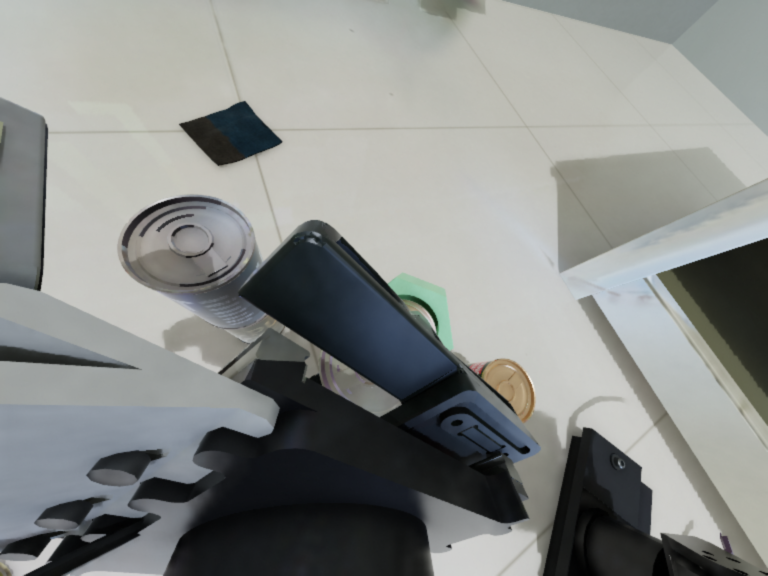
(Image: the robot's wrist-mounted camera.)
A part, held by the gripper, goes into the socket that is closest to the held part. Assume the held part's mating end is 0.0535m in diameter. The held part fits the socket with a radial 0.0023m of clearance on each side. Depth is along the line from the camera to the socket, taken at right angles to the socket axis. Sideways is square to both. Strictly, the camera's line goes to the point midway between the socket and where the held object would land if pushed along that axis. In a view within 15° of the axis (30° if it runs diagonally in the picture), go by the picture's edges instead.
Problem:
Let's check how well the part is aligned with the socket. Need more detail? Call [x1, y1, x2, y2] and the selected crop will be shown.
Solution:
[350, 270, 470, 390]
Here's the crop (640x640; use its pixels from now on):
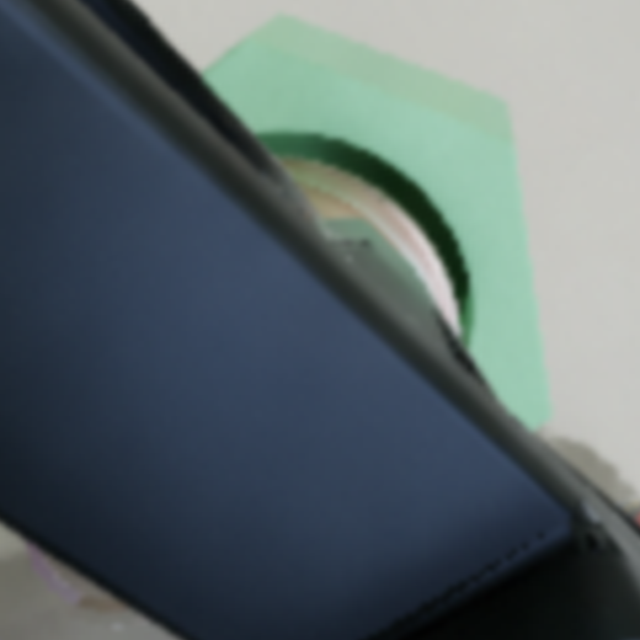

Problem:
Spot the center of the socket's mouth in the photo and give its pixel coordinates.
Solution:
(290, 306)

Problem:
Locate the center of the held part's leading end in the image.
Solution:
(283, 330)

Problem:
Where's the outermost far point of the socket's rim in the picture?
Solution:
(227, 457)

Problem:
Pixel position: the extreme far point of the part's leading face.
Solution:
(219, 479)

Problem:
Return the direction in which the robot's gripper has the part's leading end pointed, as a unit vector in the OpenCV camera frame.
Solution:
[0.31, -0.08, 0.95]

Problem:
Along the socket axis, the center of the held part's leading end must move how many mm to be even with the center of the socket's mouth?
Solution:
Can't tell exactly at this size: probably 0 to 22 mm. A closer look would settle it.

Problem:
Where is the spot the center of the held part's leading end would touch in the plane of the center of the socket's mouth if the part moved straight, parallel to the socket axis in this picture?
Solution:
(293, 304)

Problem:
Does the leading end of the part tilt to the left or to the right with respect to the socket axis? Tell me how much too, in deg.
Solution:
right, 7°

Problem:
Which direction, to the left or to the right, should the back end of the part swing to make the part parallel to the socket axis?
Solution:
right

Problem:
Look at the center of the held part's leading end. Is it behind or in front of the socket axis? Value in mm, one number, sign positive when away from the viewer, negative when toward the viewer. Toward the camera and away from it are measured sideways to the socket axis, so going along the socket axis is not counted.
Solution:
-0.5

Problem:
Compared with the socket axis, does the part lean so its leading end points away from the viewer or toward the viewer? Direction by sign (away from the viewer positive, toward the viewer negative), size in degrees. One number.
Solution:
2
